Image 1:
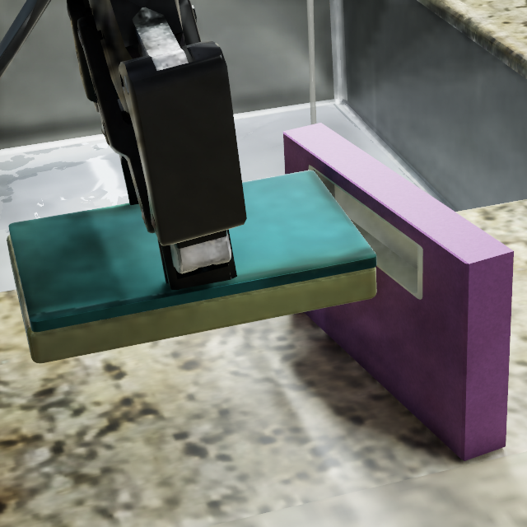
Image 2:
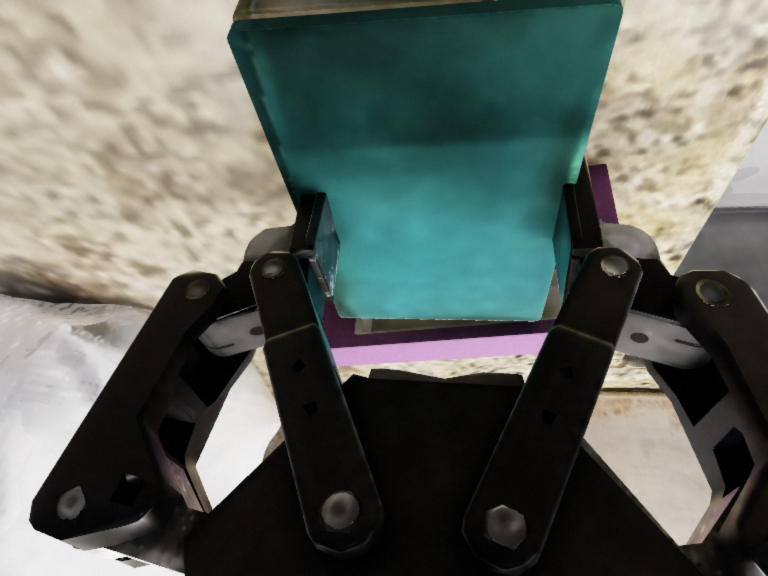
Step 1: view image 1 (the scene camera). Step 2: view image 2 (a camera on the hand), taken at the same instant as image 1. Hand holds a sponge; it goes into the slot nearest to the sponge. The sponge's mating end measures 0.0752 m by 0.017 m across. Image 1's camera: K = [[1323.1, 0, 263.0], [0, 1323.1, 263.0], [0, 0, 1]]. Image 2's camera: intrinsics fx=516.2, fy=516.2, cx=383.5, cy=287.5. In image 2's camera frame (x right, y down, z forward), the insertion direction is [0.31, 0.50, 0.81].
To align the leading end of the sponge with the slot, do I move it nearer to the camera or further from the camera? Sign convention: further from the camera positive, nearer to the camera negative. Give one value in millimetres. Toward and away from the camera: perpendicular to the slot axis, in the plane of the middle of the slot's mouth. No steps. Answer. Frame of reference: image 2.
2.1
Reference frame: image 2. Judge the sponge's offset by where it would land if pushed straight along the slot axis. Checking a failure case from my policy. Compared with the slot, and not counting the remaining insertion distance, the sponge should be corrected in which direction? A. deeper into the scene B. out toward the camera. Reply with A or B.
A
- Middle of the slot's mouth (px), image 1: (361, 228)
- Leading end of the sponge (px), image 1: (344, 229)
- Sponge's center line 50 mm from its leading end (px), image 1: (207, 254)
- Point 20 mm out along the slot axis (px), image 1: (312, 241)
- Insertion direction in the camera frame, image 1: [0.90, -0.24, 0.36]
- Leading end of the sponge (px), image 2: (439, 301)
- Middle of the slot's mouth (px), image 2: (456, 302)
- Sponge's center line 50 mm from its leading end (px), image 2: (433, 214)
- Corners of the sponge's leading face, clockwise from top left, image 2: (345, 282), (539, 283), (542, 322), (340, 318)
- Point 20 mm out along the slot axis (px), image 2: (446, 276)
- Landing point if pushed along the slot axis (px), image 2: (444, 312)
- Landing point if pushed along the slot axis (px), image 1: (367, 223)
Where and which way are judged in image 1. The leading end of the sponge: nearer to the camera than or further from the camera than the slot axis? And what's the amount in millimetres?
Nearer, 6.2 mm
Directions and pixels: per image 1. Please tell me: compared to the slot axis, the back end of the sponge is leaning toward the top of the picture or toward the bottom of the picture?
Up
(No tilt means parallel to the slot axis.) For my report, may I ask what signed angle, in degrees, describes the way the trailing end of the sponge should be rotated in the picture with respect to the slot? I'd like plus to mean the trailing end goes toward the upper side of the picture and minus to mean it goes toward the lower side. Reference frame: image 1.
-4°
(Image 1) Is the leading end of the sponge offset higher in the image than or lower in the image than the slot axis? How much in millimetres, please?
Higher, 1.1 mm
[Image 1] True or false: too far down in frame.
False
